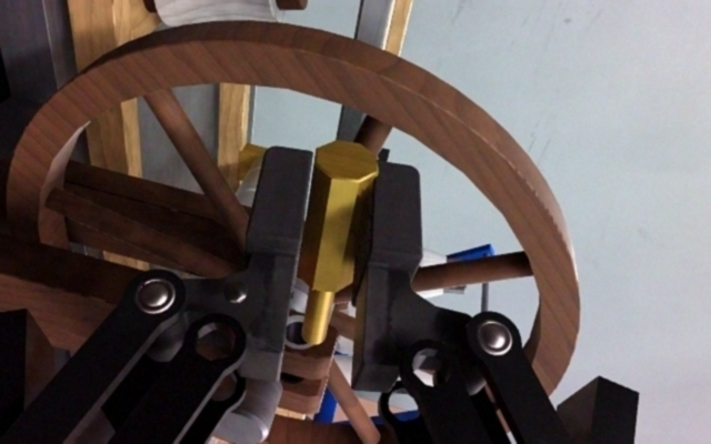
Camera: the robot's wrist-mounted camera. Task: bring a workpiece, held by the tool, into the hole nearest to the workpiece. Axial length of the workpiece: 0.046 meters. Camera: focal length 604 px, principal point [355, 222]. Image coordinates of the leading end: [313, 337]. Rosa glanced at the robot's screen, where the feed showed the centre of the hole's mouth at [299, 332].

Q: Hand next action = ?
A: Move the workpiece 3.1 mm left and 3.3 mm farther from the camera. Then guide it straight in.
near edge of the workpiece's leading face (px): [311, 347]
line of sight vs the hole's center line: 39°
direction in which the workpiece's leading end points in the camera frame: [-0.16, 0.73, 0.67]
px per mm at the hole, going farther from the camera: 3.7
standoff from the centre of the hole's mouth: 3.2 mm
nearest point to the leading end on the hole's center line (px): [300, 322]
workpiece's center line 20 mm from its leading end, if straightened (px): [323, 269]
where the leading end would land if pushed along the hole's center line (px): [311, 346]
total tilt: 2°
